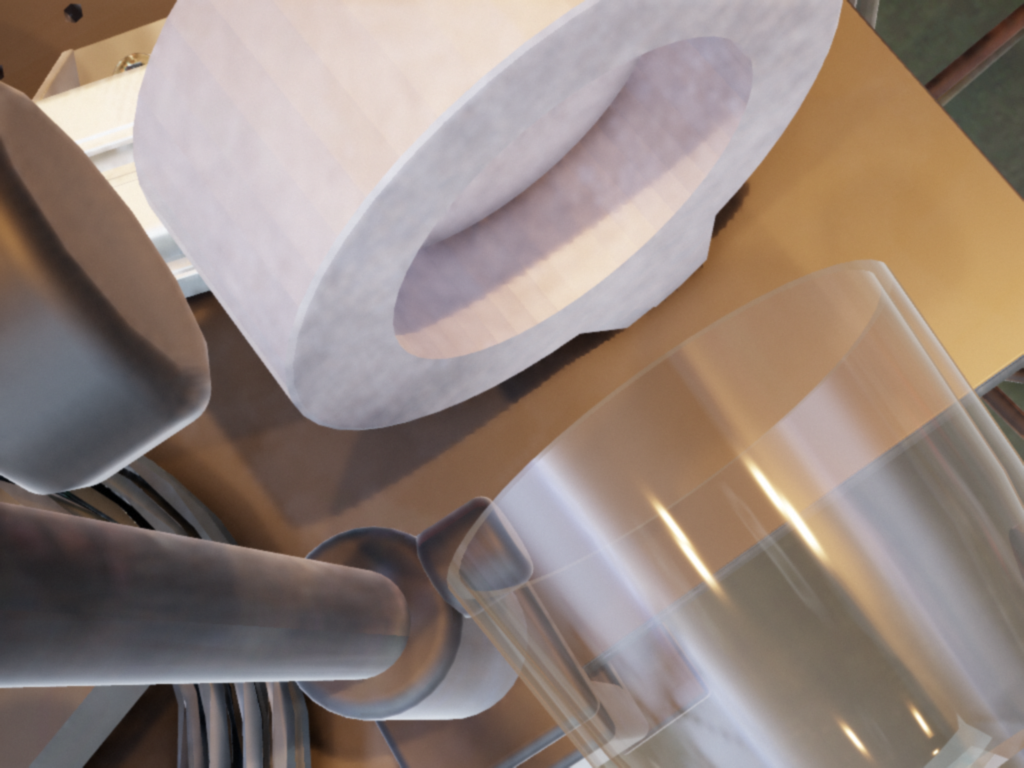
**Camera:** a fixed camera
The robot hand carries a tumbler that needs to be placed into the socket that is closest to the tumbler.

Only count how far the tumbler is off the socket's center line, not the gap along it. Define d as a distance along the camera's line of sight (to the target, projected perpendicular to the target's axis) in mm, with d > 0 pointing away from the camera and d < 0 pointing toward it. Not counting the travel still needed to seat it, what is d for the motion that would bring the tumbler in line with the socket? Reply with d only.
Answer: 34.5
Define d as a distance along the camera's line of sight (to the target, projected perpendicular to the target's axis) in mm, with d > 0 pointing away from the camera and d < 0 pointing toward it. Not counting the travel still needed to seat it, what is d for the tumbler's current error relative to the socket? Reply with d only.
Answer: -34.5
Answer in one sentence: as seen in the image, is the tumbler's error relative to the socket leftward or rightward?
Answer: Its error is leftward.
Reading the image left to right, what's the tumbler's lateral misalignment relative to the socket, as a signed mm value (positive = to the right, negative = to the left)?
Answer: -11.8 mm
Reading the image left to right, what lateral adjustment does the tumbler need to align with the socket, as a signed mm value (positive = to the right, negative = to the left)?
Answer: +11.8 mm
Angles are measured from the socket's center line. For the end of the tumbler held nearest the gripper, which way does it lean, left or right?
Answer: left
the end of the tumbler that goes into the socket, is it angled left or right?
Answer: right
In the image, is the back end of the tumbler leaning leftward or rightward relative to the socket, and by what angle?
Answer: Leftward, 3°
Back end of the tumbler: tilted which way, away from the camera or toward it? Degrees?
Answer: Toward the camera, 2°
